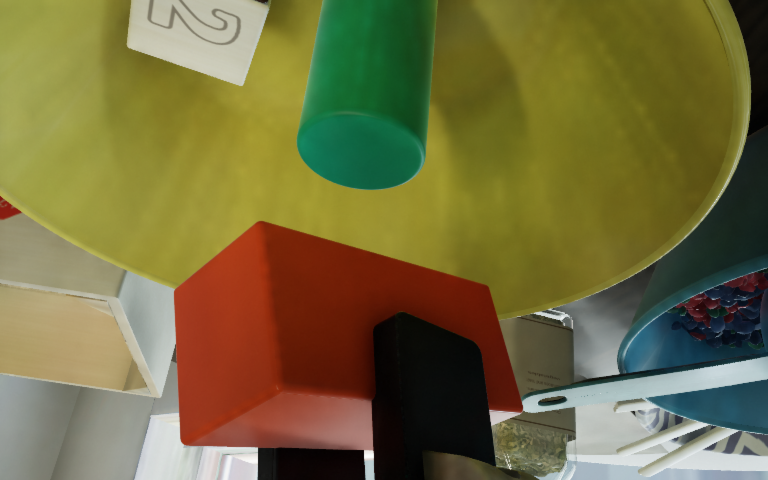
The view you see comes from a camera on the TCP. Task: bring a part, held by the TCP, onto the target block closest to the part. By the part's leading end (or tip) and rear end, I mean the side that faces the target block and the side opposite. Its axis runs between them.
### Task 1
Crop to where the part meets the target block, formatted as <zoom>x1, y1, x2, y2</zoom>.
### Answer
<zoom>70, 10, 530, 470</zoom>
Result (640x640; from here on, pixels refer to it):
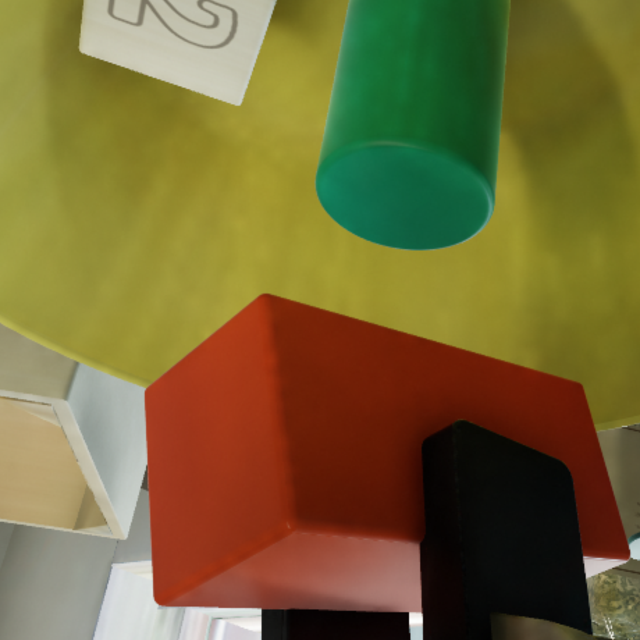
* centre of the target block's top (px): (403, 202)
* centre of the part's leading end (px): (379, 381)
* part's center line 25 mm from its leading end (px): (406, 549)
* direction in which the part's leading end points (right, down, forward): [-0.17, -0.86, 0.48]
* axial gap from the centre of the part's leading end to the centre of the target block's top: 29.4 mm
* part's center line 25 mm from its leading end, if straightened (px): (353, 551)
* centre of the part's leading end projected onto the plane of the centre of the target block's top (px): (404, 215)

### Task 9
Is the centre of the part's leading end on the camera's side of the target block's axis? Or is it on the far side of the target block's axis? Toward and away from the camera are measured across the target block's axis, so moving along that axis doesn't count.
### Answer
far side

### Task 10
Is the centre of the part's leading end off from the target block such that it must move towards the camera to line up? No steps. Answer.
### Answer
yes

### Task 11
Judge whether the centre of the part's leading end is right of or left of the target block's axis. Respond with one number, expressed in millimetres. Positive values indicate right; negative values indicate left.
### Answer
0.4

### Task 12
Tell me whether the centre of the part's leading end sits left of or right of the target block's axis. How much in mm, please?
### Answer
right, 0.4 mm

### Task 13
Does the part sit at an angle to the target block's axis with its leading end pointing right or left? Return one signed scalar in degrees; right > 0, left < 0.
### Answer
-16

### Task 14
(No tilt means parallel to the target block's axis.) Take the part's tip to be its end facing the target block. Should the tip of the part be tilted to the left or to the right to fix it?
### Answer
The tip should be tilted to the right.
